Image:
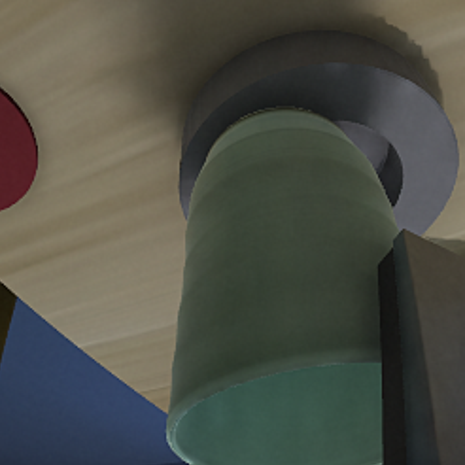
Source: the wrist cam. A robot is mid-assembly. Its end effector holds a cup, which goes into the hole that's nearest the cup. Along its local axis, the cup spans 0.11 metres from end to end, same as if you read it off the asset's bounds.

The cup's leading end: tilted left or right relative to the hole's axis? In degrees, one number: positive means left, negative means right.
-0.3

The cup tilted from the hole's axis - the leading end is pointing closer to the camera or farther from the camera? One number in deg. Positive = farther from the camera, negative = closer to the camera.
1.1

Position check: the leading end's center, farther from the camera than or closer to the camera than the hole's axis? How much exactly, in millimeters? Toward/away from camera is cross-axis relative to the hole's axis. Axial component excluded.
20.5 mm closer

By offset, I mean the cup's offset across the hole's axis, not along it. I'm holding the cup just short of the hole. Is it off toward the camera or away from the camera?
It's off toward the camera.

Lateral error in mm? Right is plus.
-16.1 mm

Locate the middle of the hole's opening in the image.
(323, 192)

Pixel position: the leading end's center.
(280, 171)

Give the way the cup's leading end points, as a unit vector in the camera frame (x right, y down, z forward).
[-0.06, -0.69, 0.72]

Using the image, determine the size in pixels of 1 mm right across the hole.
2.3

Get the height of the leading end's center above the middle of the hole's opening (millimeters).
5.1

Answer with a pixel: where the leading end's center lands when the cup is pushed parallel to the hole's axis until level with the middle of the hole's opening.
(279, 163)
